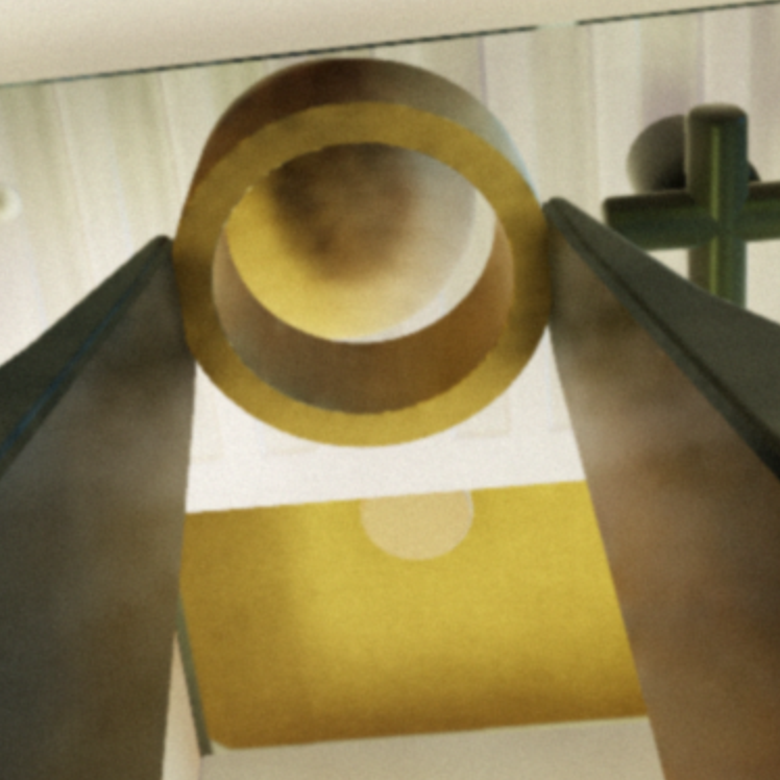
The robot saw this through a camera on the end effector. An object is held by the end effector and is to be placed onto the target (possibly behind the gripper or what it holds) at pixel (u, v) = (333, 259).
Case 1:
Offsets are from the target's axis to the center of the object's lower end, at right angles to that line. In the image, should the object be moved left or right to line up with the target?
Left
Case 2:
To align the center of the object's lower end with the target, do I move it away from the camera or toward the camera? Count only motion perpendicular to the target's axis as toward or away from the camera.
away
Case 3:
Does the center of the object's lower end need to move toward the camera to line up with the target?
no
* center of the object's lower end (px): [360, 224]
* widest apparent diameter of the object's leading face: 346 px
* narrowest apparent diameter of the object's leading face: 315 px
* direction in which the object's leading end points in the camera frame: [0.01, -0.33, 0.94]
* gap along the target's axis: 10 mm
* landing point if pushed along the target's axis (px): [359, 191]
